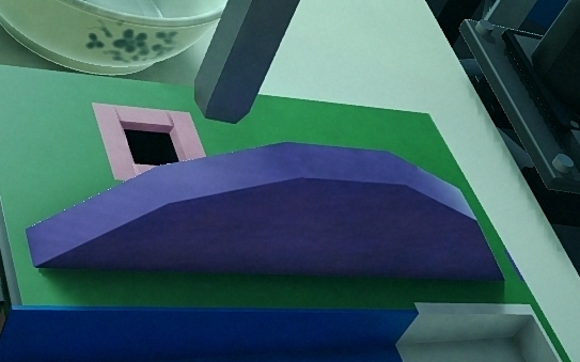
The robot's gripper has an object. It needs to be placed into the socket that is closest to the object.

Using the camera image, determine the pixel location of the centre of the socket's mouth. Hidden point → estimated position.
(154, 144)
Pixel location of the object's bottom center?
(214, 112)
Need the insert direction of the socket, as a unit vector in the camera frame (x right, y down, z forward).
[-0.36, 0.66, 0.66]
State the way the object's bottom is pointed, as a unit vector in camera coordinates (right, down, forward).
[-0.37, 0.78, 0.50]
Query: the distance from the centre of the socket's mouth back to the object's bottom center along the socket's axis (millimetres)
14
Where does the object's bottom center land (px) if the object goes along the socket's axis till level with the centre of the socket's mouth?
(192, 159)
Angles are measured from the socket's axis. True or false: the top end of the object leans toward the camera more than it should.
False
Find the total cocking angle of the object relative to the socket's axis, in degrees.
11.9
